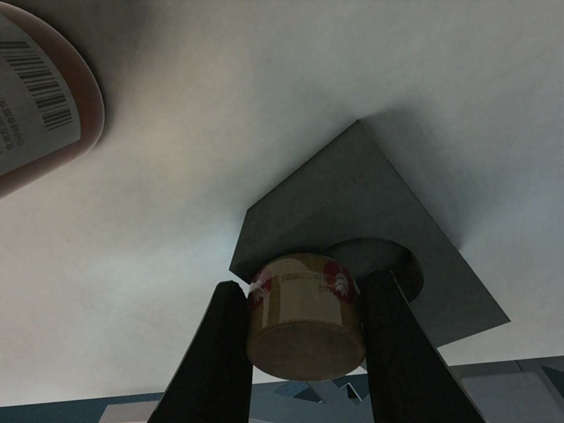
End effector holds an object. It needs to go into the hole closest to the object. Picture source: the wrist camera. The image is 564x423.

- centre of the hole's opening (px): (359, 285)
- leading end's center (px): (303, 290)
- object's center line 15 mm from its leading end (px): (304, 333)
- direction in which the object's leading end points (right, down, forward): [0.04, -0.57, 0.82]
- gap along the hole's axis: 1.5 mm
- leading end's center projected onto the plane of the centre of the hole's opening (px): (303, 287)
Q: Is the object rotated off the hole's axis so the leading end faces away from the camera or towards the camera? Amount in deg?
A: towards, 2°
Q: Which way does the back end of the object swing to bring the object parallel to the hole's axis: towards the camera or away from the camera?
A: towards
